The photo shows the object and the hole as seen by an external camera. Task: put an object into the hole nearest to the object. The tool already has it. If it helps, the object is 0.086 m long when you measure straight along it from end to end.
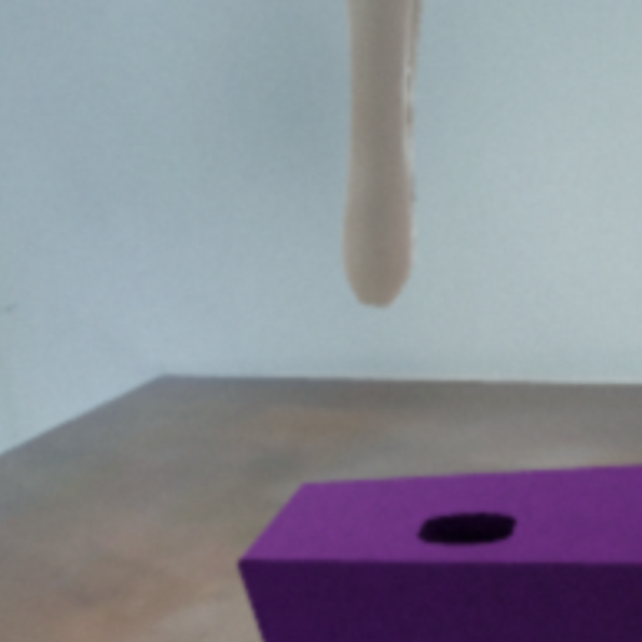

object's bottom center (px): [376, 300]
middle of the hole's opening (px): [465, 528]
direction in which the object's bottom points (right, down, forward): [0.09, 0.86, 0.50]
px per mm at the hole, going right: 10.2
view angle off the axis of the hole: 61 degrees
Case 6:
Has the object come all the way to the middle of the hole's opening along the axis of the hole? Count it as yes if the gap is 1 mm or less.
no
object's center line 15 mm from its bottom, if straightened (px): [332, 135]
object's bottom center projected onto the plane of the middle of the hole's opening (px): [444, 553]
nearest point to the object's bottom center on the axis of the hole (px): [402, 284]
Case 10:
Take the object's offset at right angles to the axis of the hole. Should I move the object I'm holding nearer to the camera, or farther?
I should move it farther.
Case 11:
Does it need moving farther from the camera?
Yes.
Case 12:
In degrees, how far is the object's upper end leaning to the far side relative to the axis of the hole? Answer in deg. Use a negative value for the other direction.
-14
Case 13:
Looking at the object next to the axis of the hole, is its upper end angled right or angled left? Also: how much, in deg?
15 degrees right
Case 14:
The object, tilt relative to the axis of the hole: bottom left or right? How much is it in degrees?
15 degrees left
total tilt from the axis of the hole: 20 degrees
